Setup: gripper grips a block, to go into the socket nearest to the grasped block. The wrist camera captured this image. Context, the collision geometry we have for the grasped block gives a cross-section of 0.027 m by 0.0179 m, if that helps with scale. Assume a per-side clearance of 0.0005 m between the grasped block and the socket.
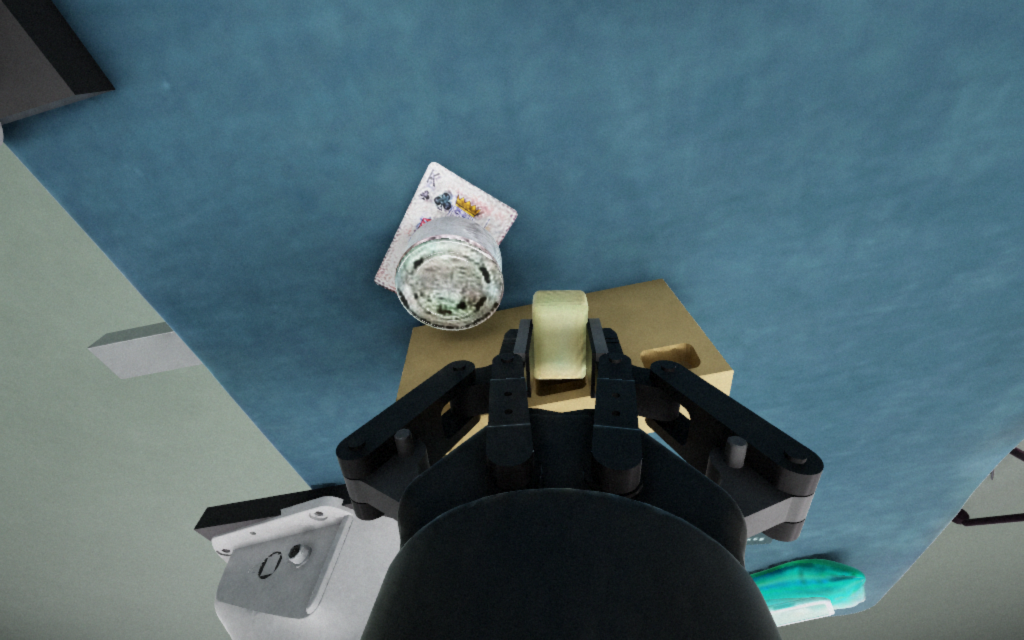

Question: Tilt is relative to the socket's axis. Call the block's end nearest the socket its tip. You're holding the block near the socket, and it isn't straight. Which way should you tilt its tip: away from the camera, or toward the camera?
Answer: away
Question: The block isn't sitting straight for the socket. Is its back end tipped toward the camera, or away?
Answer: Away
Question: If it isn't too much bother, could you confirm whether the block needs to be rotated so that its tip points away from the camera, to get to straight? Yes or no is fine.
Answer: Yes
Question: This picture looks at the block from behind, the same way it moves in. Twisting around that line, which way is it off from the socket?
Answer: Clockwise.
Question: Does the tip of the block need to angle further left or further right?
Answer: Further right
